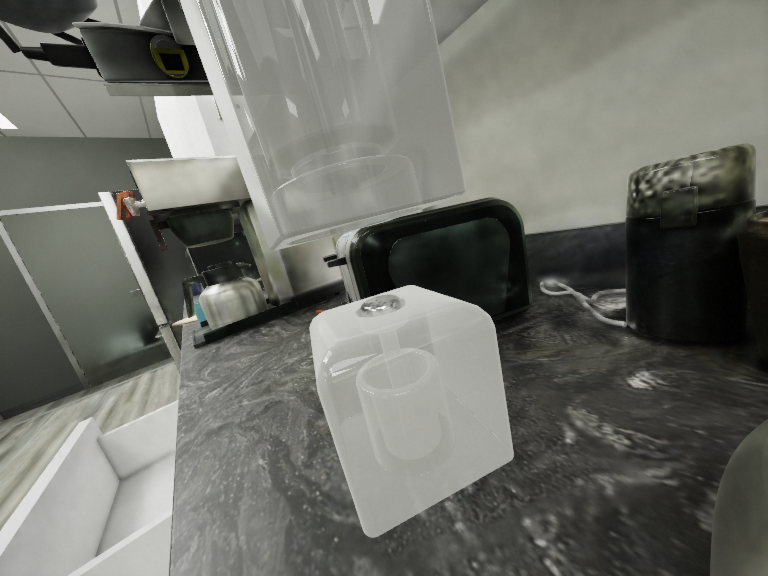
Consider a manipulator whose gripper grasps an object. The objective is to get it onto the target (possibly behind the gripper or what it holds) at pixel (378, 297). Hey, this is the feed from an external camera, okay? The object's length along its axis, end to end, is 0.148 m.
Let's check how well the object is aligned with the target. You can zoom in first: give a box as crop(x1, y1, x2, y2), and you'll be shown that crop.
crop(210, 60, 500, 350)
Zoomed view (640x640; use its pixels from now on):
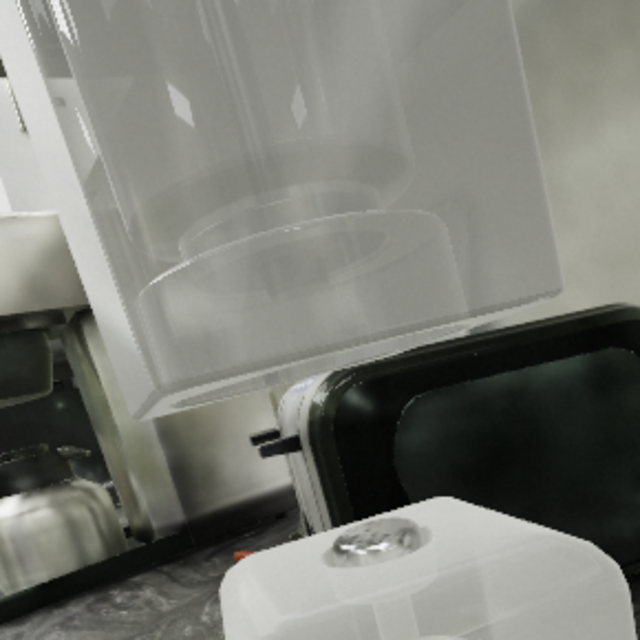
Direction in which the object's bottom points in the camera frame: [0.26, 0.94, 0.21]
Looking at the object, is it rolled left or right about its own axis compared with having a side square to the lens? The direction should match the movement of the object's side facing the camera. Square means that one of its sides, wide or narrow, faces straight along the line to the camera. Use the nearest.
Right
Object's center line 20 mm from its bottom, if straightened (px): [282, 209]
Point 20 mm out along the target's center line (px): [337, 382]
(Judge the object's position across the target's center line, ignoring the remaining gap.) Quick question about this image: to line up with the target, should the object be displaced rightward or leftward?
It should be displaced rightward.
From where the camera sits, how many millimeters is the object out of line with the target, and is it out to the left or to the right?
1.6 mm, to the left
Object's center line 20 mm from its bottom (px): [277, 211]
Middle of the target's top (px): [372, 525]
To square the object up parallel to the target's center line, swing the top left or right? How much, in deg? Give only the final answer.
1.9° right
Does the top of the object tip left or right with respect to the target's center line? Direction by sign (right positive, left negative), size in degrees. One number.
-1.9
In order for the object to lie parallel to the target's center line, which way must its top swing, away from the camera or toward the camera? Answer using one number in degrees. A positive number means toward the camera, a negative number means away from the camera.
0.7
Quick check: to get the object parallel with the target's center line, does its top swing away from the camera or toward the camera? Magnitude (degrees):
0.7° toward
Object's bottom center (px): [321, 367]
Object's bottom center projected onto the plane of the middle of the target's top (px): [361, 524]
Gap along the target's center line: 22.3 mm
